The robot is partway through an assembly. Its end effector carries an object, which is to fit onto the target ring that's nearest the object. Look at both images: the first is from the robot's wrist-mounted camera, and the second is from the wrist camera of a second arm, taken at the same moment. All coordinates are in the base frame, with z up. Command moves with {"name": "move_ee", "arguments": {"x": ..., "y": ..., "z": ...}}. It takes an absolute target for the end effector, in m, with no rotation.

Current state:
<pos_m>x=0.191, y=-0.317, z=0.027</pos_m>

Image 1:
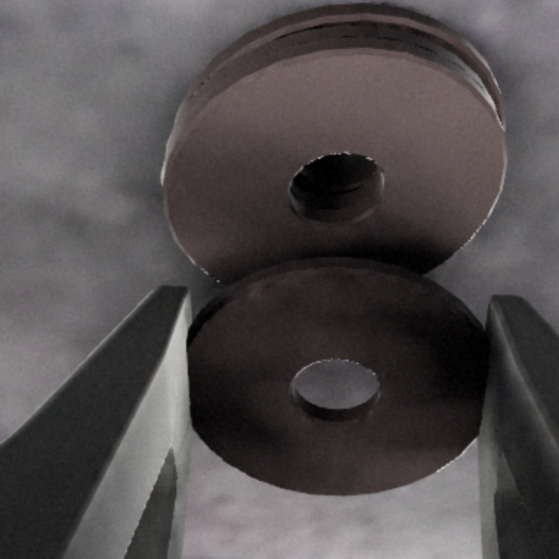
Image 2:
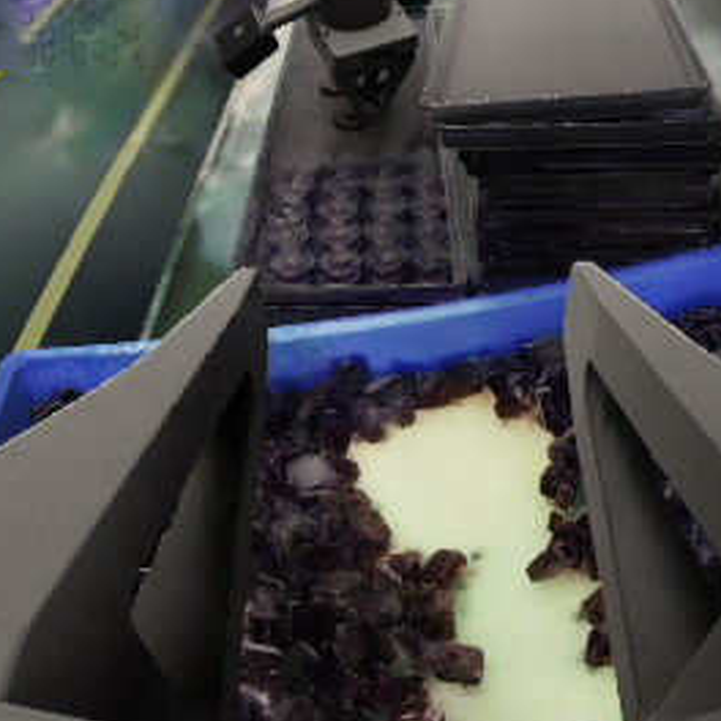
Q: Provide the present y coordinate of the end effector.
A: -0.317 m
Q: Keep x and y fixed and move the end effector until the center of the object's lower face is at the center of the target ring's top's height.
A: {"name": "move_ee", "arguments": {"x": 0.191, "y": -0.317, "z": 0.022}}
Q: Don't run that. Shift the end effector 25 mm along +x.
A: {"name": "move_ee", "arguments": {"x": 0.216, "y": -0.317, "z": 0.027}}
